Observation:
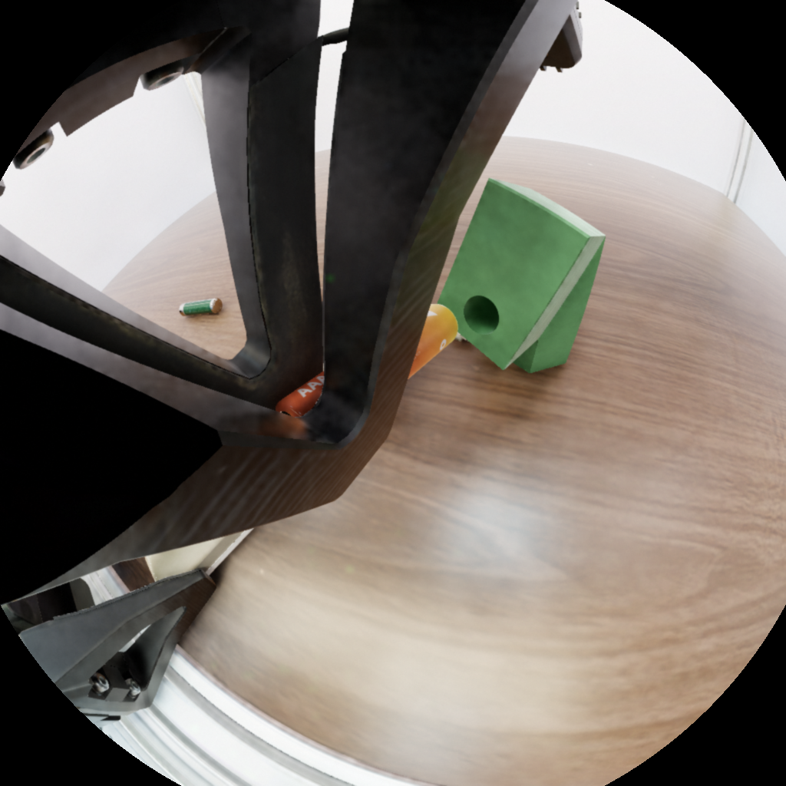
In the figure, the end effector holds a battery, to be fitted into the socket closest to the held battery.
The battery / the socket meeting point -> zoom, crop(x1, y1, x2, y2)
crop(400, 250, 520, 370)
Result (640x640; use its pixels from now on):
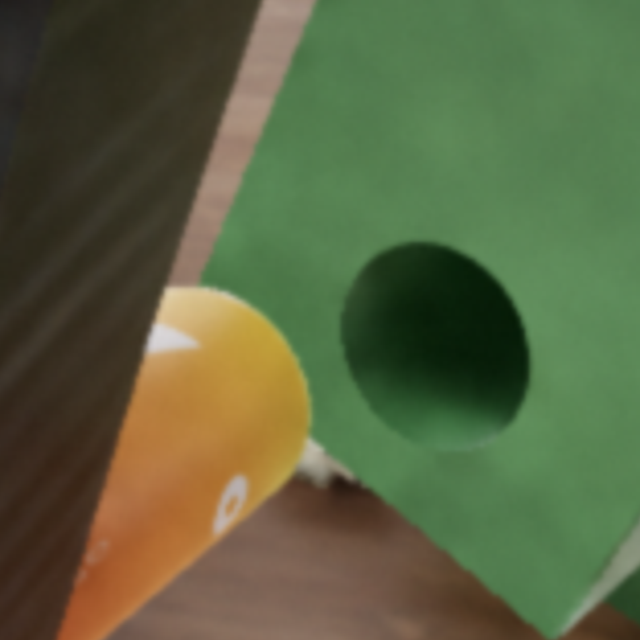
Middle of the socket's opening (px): (433, 348)
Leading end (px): (212, 391)
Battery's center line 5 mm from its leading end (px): (153, 433)
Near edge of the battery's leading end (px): (296, 346)
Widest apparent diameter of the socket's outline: 218 px
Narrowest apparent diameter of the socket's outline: 177 px
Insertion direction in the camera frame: [0.69, -0.44, 0.57]
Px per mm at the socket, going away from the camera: 16.3
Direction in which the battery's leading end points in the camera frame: [0.60, -0.52, 0.61]
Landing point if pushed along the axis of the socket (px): (386, 309)
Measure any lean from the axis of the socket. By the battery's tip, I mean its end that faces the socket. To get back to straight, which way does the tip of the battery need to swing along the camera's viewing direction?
Toward the camera
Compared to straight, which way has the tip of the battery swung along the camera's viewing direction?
Away from the camera
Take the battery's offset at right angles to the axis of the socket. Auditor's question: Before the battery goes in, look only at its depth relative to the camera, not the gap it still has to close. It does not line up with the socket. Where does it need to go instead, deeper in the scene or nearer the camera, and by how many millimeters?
Nearer the camera, 1.5 mm
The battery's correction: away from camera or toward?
Toward the camera.
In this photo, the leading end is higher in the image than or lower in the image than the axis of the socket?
Higher
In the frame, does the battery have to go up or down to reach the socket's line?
It has to go down in the frame.
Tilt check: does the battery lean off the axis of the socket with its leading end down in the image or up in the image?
Up
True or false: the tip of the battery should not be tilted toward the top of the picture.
True
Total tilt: 7°
